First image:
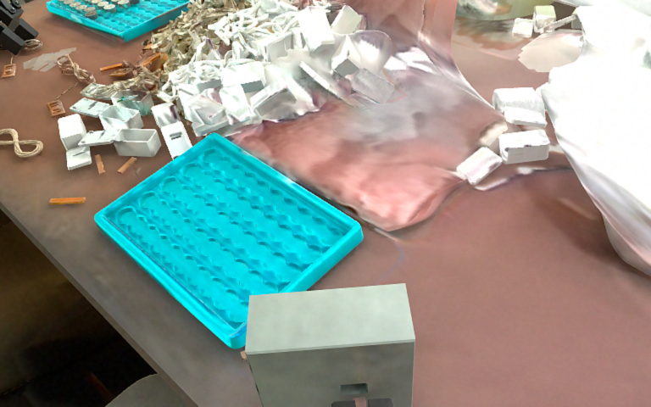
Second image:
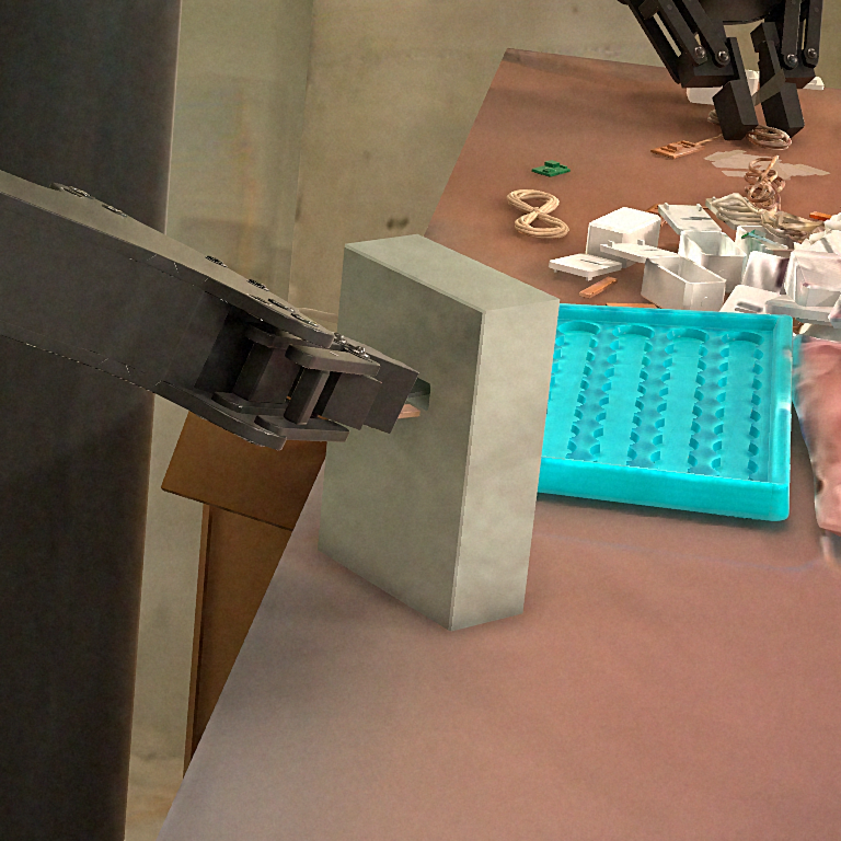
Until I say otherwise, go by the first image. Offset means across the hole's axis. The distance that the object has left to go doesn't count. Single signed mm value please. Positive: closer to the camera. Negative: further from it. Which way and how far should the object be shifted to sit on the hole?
3.8

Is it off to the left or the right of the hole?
right

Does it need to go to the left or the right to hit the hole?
left
